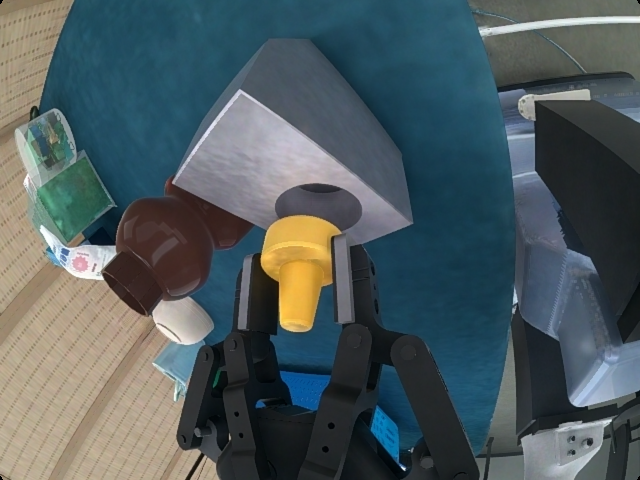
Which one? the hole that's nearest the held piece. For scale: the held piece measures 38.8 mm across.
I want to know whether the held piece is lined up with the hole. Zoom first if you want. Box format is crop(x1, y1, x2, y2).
crop(170, 140, 410, 380)
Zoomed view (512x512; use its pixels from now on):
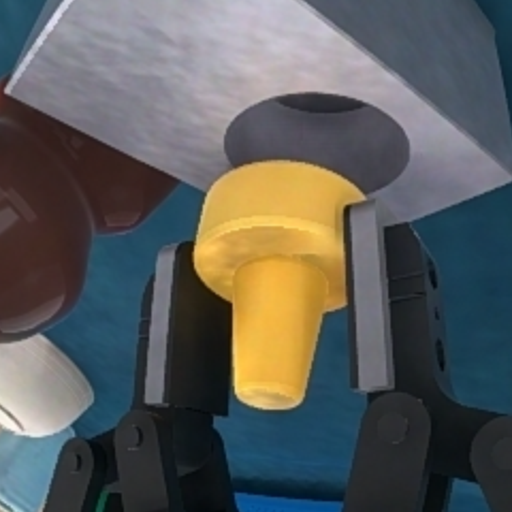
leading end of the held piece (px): (288, 213)
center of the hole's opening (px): (316, 153)
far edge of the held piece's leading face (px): (286, 257)
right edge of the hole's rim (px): (408, 161)
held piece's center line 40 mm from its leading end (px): (270, 377)
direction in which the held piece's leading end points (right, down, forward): [0.06, -0.80, 0.60]
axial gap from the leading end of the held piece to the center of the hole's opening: 6.0 mm
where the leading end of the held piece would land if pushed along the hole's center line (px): (290, 191)
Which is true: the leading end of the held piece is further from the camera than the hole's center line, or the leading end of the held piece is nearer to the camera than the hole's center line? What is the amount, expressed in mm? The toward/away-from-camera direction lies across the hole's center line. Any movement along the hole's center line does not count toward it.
further, 16.2 mm
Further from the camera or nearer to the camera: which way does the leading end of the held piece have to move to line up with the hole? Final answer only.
nearer
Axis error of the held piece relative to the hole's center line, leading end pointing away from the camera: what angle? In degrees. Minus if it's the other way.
7.7
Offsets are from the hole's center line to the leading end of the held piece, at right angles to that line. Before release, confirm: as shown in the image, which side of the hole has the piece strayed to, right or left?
Left
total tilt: 7.8°
